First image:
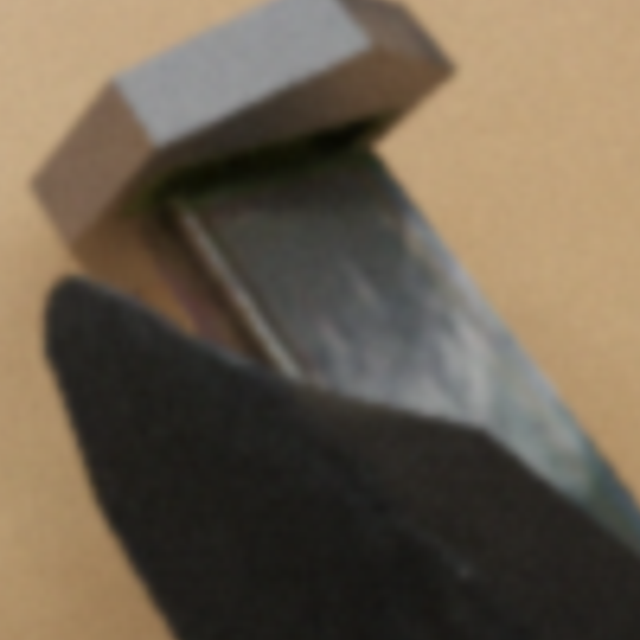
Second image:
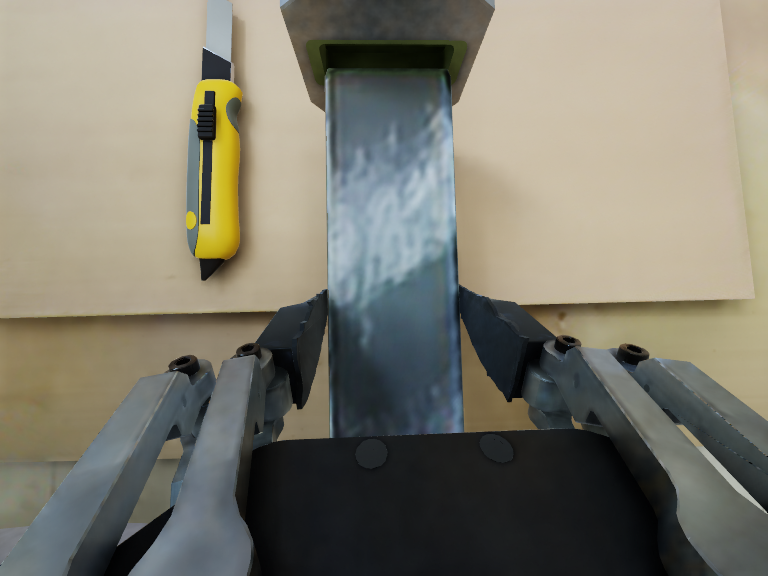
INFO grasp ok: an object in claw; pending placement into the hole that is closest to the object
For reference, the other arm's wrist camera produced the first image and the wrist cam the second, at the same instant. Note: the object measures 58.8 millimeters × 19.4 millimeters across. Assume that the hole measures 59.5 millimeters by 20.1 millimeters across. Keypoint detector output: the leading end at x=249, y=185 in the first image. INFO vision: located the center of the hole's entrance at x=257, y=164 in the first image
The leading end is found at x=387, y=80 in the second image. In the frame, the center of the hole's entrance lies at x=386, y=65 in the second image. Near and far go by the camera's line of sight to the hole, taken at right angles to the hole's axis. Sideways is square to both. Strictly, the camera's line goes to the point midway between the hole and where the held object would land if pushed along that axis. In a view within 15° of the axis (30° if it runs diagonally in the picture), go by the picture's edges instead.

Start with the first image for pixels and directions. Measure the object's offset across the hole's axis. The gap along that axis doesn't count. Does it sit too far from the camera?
Yes.
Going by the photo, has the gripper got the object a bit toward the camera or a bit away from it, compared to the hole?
A bit away from the camera, 5.3 mm.
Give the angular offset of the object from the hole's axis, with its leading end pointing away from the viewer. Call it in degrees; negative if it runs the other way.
-1.0
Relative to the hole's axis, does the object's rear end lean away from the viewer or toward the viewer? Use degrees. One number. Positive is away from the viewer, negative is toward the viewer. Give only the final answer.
1.0
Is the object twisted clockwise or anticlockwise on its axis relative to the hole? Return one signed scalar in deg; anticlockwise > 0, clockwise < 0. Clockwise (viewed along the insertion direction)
-0.7
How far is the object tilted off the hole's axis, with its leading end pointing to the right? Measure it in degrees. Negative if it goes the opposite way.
0.3
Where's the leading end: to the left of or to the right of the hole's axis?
Left
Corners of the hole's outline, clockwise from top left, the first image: x=172, y=170, x=384, y=114, x=336, y=159, x=132, y=213
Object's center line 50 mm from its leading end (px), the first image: x=373, y=365
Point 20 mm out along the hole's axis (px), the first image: x=306, y=233
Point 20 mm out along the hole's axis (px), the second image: x=387, y=105
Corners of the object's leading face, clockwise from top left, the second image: x=326, y=65, x=449, y=66, x=440, y=94, x=332, y=94
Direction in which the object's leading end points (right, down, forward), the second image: [-0.02, -1.00, 0.05]
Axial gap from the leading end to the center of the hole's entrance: 2.0 mm
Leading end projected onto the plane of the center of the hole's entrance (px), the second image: x=387, y=77
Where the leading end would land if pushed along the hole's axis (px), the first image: x=245, y=178
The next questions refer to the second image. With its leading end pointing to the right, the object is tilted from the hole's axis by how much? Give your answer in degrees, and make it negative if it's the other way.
-0.4
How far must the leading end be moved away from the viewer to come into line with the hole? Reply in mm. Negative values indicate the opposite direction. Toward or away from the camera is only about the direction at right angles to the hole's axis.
-6.6
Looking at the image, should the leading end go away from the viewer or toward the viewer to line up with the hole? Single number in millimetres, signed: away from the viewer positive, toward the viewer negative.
-6.6
